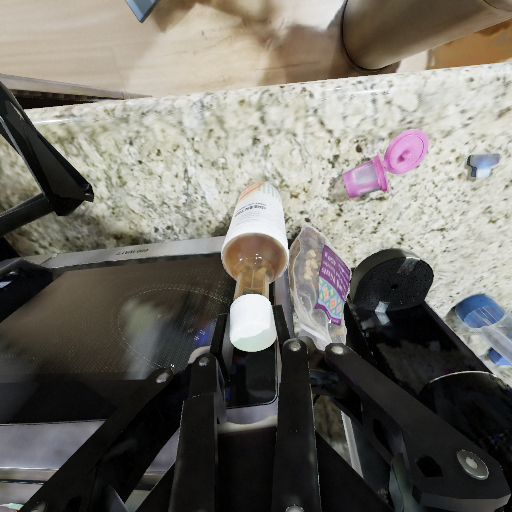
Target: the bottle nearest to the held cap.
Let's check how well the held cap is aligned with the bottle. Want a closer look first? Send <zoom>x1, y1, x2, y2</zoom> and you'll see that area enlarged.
<zoom>200, 270, 300, 370</zoom>
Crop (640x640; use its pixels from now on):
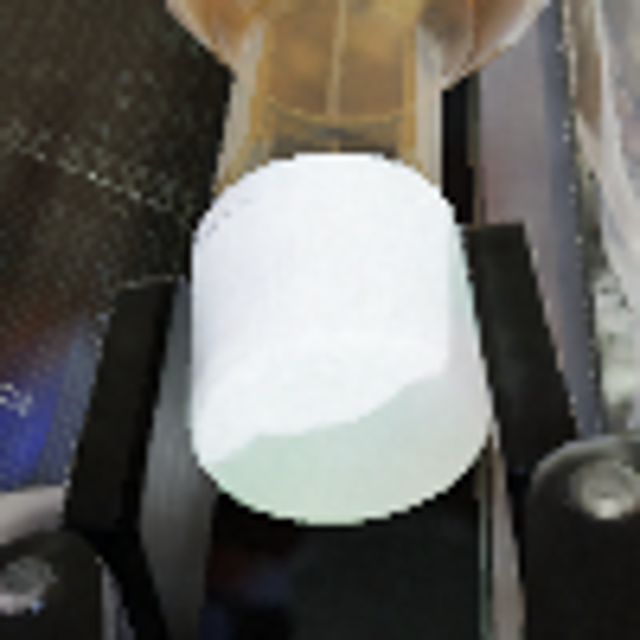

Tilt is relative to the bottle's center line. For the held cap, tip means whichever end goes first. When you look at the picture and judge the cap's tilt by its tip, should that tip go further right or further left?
The tip should go further right.

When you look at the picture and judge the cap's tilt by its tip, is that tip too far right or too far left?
The tip is too far left.

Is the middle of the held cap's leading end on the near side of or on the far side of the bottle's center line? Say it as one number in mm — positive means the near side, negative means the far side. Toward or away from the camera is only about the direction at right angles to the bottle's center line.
-4
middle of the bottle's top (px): [327, 200]
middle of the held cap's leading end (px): [326, 251]
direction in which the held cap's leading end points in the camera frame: [-0.06, -0.56, 0.82]
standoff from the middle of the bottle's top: 4 mm
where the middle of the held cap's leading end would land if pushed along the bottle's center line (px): [329, 225]
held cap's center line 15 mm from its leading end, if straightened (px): [317, 361]
